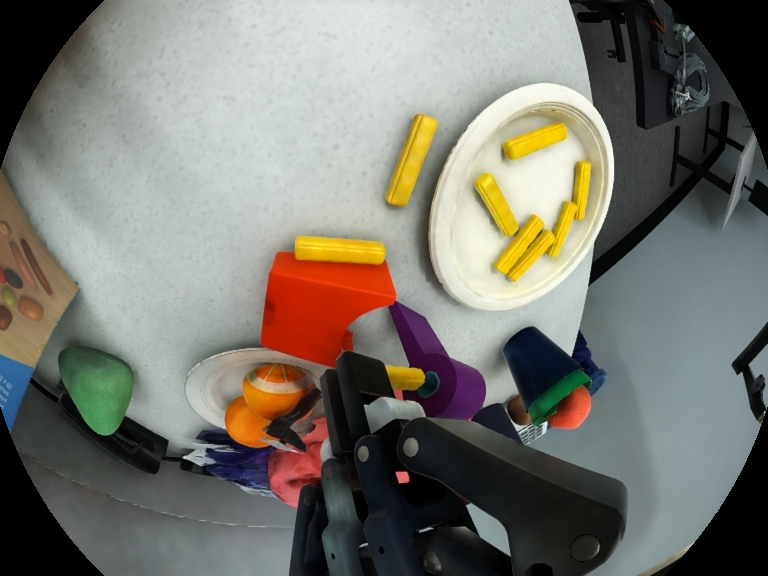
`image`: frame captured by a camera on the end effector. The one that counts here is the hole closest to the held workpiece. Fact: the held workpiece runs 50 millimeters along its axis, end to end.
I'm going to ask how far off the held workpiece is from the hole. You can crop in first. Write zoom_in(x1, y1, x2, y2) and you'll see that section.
zoom_in(360, 320, 460, 420)
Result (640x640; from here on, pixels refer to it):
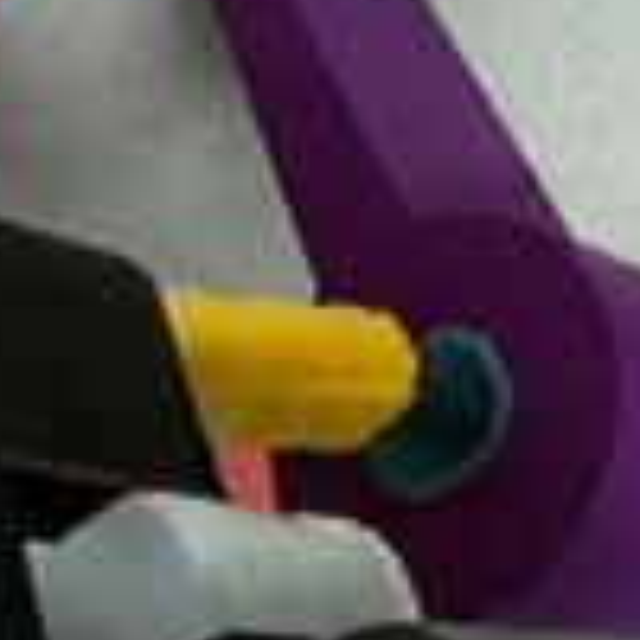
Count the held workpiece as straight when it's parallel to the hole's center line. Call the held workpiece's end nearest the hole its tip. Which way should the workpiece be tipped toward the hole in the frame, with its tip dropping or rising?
dropping
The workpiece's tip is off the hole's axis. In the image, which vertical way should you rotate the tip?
Down
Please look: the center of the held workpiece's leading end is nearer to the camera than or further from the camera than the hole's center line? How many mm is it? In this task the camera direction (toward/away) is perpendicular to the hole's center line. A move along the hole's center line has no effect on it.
1.8 mm further
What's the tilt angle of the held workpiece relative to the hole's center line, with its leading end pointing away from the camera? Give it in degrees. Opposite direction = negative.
4
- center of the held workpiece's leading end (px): (369, 379)
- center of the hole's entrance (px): (433, 414)
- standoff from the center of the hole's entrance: 8.0 mm
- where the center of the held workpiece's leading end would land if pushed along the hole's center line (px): (422, 395)
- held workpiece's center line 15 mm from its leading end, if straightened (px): (256, 346)
